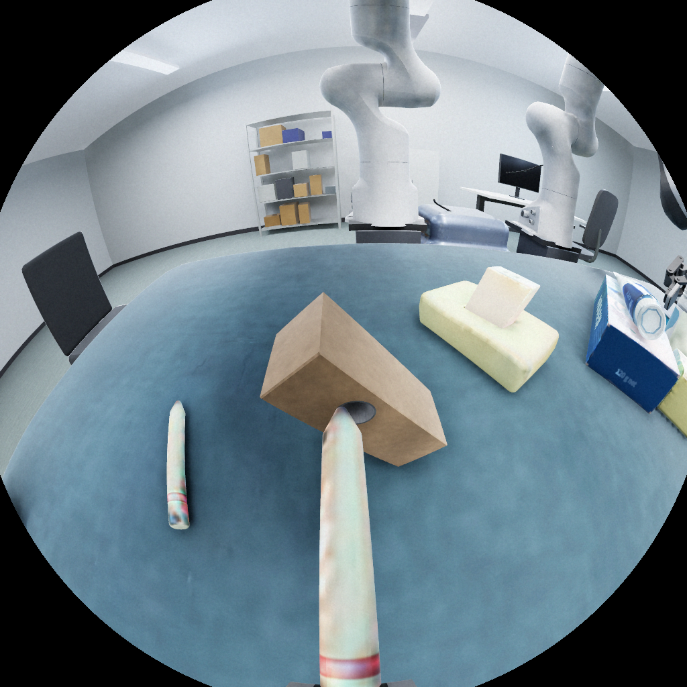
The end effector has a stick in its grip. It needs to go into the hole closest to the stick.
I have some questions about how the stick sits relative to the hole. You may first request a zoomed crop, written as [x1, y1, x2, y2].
[220, 340, 430, 550]
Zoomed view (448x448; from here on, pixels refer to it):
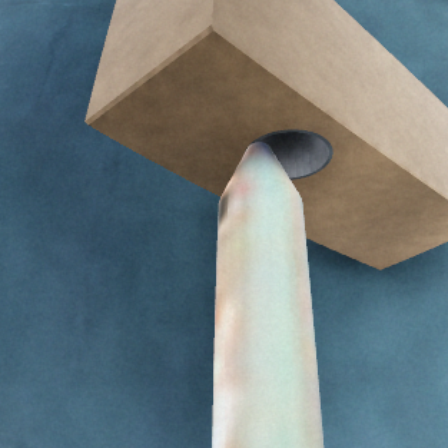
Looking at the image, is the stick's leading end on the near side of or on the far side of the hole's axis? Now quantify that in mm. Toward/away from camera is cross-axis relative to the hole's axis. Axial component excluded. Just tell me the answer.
5.8 mm to the near side
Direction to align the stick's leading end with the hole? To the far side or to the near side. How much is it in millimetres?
5.8 mm to the far side
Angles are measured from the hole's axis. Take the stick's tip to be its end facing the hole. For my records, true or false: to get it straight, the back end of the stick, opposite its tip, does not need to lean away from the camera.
False
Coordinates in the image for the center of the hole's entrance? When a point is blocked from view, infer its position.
(288, 156)
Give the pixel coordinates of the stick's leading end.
(259, 148)
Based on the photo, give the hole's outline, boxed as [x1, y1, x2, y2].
[248, 132, 329, 178]
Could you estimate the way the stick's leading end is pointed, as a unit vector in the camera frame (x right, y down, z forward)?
[-0.03, -0.55, 0.84]
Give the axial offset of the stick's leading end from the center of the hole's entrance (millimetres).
2.2
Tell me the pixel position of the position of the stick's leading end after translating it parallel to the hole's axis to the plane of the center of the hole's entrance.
(258, 137)
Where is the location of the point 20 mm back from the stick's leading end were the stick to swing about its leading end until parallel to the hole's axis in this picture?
(263, 264)
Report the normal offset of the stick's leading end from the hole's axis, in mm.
7.5
